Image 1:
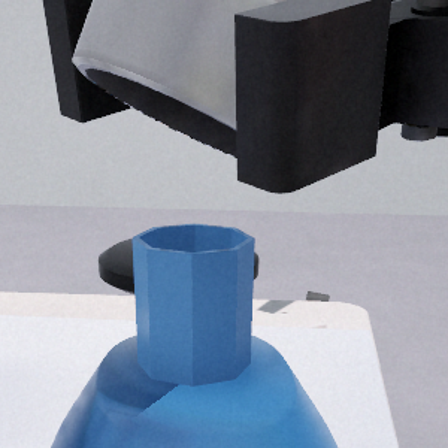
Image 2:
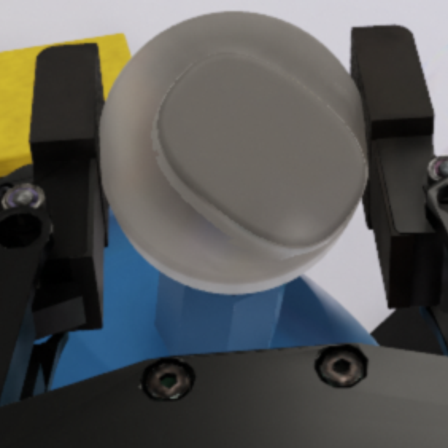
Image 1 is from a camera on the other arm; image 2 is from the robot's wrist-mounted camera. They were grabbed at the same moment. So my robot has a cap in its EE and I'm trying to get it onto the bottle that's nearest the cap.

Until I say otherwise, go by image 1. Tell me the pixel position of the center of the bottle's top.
[193, 237]
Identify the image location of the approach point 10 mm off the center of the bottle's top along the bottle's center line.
[192, 167]
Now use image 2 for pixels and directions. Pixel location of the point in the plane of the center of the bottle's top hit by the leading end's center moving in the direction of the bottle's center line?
[223, 233]
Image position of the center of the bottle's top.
[228, 243]
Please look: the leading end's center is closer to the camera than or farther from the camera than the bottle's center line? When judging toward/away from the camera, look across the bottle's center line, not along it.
Farther
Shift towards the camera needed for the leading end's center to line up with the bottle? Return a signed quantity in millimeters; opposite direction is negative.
+1.5
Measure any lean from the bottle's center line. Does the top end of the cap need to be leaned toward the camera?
No
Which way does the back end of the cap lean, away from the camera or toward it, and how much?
Toward the camera, 28 degrees.
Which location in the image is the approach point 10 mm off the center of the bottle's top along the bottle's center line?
[235, 200]
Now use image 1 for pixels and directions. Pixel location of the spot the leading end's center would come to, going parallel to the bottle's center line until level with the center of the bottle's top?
[187, 240]
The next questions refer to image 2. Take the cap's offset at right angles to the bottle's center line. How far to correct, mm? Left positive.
-0.9 mm
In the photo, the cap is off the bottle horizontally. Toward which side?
The left side
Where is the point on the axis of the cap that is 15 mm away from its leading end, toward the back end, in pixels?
[234, 138]
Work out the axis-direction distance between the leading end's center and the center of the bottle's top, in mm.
16.1
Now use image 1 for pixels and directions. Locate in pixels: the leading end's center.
[186, 122]
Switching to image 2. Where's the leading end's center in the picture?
[233, 161]
